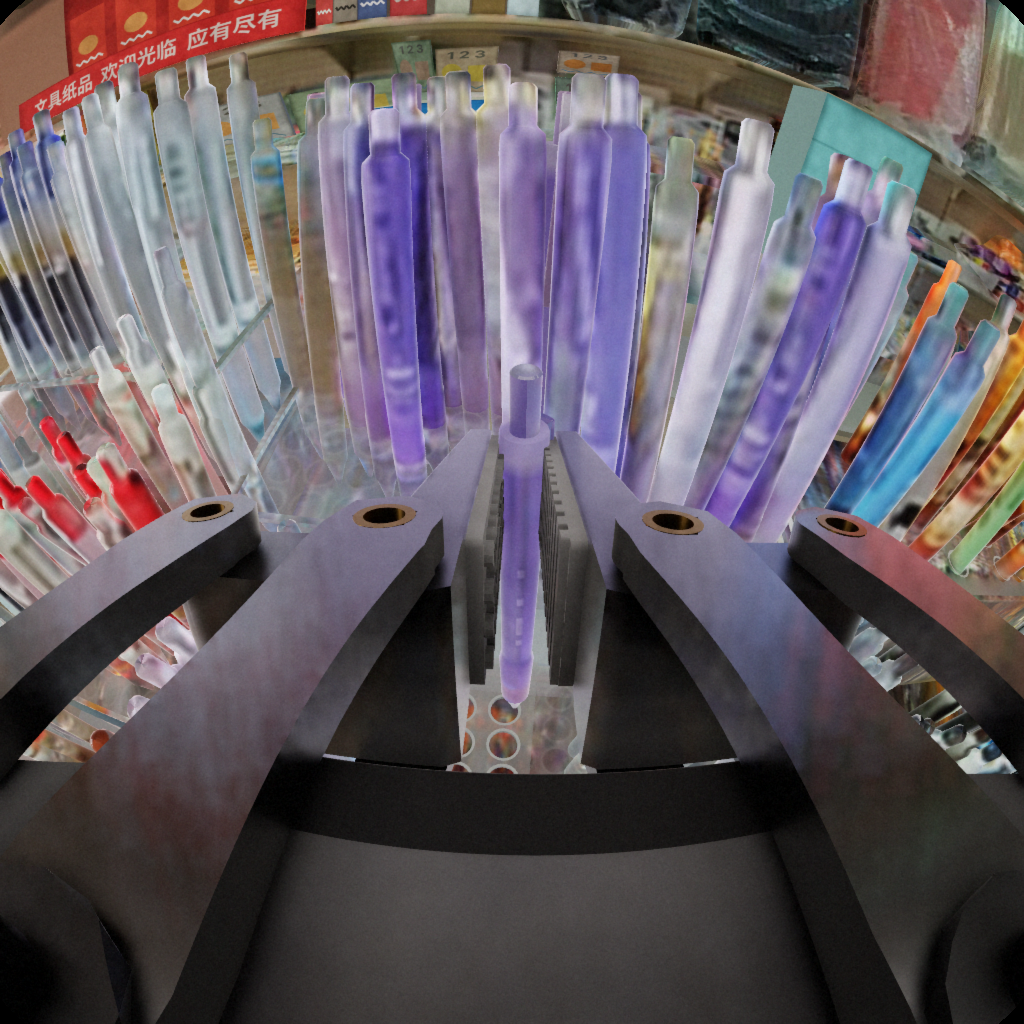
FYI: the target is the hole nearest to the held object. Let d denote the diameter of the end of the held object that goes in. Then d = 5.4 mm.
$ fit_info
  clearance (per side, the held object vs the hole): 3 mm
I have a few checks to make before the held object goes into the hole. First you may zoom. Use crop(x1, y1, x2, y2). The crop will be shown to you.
crop(450, 650, 550, 750)
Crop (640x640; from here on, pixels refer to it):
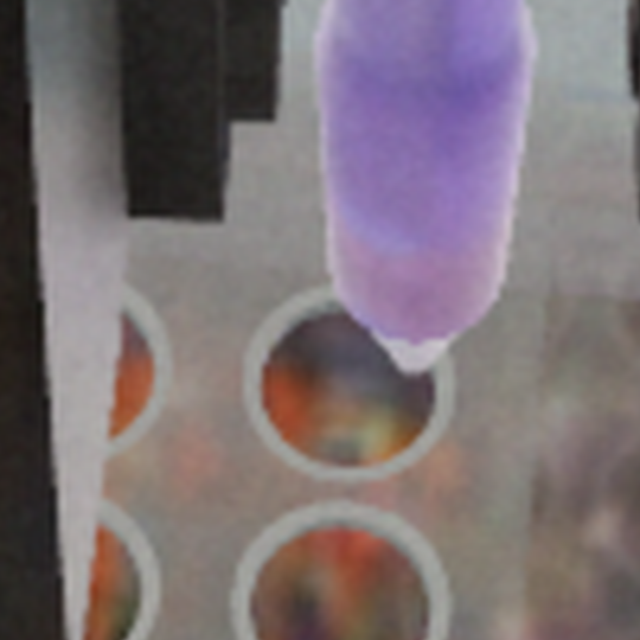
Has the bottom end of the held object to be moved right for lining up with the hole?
no
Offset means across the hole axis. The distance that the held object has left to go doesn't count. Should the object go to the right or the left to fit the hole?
It should go to the left.
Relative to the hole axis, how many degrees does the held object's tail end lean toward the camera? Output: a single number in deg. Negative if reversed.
-6
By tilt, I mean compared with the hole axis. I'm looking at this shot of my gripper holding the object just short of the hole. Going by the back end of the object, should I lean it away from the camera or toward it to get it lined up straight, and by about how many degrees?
Toward the camera, 6°
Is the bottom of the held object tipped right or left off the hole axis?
right
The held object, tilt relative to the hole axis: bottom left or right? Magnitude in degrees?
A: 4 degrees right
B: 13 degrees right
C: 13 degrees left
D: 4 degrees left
A
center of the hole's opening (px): (349, 382)
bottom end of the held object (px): (413, 365)
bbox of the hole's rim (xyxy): [259, 298, 438, 466]
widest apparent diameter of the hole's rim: 179 px
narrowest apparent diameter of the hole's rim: 167 px
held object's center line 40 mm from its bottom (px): (424, 77)
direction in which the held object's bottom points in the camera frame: [-0.01, 0.71, 0.70]
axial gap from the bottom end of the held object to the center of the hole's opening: 4.4 mm
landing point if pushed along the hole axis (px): (408, 383)
